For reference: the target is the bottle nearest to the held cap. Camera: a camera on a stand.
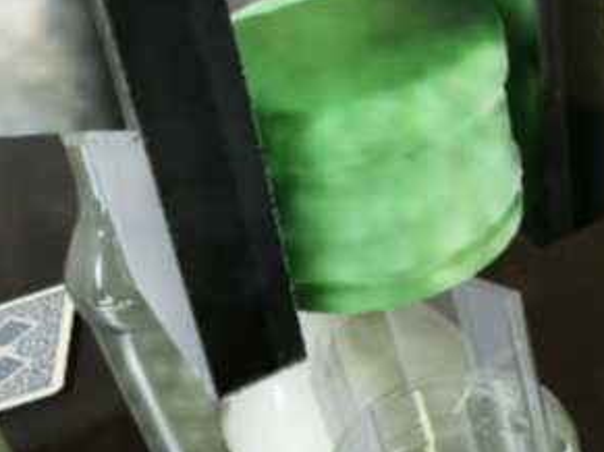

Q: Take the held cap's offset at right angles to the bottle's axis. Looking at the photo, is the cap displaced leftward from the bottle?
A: Yes
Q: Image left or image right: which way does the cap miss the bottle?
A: Image left
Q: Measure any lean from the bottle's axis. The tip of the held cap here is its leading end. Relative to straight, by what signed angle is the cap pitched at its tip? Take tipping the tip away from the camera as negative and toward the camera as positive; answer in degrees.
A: -4°
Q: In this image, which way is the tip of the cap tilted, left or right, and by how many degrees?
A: Left, 4 degrees
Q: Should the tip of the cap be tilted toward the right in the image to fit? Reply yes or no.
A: yes
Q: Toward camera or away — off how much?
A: 2 mm away from the camera.
